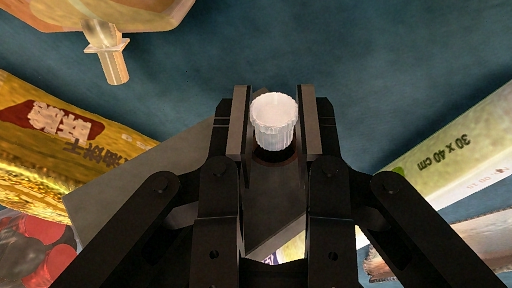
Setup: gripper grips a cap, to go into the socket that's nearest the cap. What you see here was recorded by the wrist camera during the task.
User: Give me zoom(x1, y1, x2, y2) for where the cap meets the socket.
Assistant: zoom(210, 100, 320, 210)
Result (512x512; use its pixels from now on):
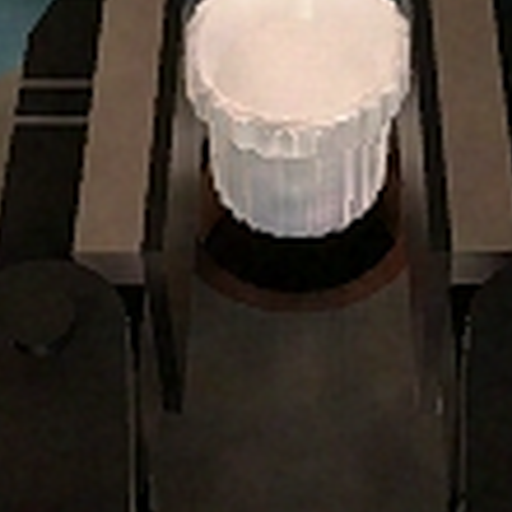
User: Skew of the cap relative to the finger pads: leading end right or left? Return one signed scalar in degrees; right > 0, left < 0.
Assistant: 0.0
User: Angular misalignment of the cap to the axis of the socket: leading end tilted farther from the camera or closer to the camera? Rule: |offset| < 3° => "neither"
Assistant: neither
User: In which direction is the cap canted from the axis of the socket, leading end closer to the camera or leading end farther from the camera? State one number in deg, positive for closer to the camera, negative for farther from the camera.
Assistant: 0.0
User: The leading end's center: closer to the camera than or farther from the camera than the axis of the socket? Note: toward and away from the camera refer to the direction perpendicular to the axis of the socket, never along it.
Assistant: closer
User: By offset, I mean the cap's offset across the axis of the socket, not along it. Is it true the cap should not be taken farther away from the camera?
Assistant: No
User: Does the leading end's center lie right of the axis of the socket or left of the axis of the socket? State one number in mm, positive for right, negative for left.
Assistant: 0.1
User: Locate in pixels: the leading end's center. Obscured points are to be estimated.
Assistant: (298, 172)
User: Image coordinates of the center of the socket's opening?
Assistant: (297, 204)
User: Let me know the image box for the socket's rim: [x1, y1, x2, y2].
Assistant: [191, 123, 405, 293]
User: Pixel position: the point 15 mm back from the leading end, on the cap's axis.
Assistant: (296, 61)
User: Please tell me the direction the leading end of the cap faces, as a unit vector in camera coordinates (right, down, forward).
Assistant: [0.05, 0.61, 0.79]
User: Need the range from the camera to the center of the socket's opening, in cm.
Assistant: 16.4 cm
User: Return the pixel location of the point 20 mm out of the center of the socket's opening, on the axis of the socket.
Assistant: (295, 68)
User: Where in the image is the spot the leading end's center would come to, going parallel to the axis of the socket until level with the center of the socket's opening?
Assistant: (299, 244)
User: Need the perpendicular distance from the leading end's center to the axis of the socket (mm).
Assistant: 4.9 mm
